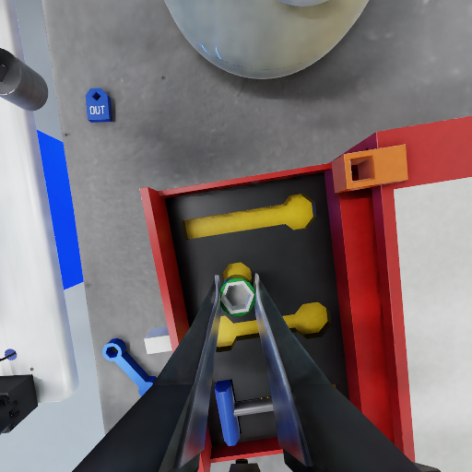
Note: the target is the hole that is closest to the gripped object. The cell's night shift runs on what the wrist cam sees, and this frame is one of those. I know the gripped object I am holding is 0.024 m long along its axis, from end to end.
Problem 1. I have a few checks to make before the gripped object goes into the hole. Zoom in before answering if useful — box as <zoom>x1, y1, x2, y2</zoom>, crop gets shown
<zoom>210, 240, 310, 340</zoom>
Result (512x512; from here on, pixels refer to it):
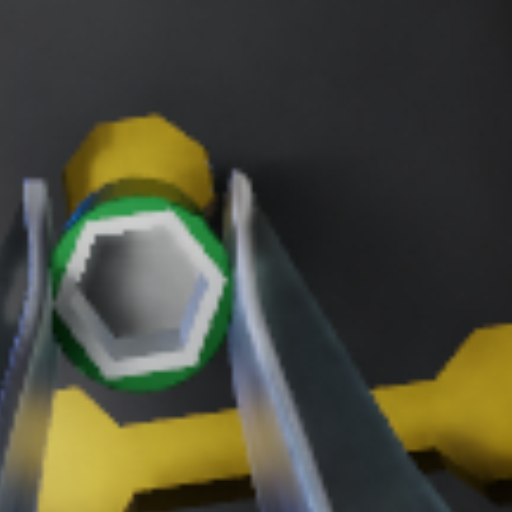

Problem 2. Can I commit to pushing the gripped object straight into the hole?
No. Tilt the gripped object's tail end 13° away from the camera, pivoting on its leading end. Move the gripped object 3.7 mm toward the camera. Then push it straight in.
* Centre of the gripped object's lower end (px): [138, 253]
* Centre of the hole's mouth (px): [138, 191]
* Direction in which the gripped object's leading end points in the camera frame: [0.00, 0.14, 0.99]
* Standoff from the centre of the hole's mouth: 16.2 mm
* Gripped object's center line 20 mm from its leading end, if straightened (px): [139, 322]
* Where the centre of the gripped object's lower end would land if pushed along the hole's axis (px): [138, 212]
